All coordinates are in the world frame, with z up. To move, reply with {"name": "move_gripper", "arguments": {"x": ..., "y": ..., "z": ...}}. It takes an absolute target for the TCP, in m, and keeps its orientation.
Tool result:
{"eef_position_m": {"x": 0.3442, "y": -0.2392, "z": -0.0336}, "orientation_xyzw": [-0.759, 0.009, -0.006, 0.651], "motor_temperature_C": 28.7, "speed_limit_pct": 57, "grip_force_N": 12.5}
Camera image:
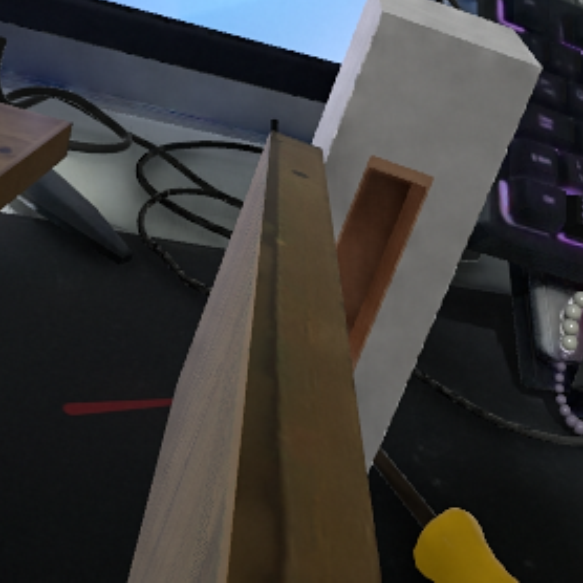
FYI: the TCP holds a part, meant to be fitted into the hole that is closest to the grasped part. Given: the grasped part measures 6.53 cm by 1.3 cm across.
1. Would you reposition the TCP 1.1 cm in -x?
{"name": "move_gripper", "arguments": {"x": 0.3332, "y": -0.2392, "z": -0.0336}}
